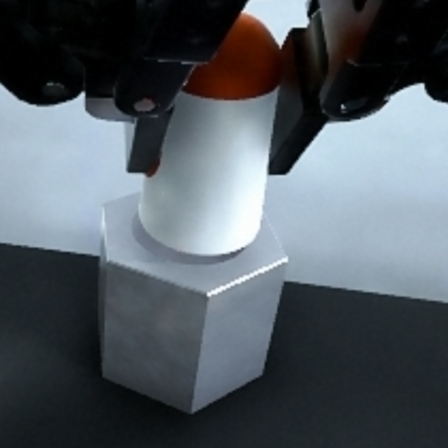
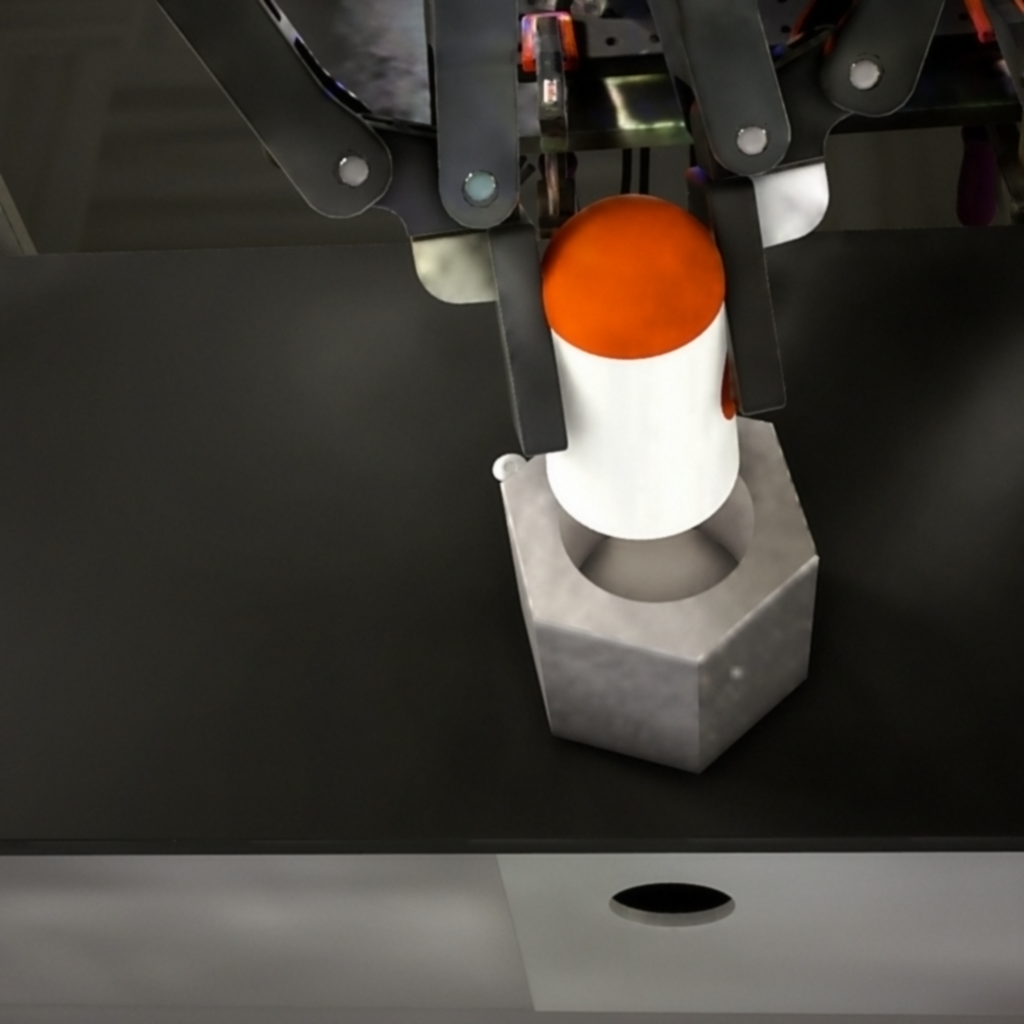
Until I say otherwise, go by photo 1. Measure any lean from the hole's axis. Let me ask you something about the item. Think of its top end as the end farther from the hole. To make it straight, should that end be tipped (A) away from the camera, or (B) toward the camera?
A
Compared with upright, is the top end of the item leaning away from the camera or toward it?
toward
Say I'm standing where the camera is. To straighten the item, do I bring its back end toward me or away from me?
Away
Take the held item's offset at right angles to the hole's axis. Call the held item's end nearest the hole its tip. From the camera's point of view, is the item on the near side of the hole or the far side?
The near side.
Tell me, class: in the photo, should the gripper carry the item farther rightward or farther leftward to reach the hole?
It should carry it farther leftward.
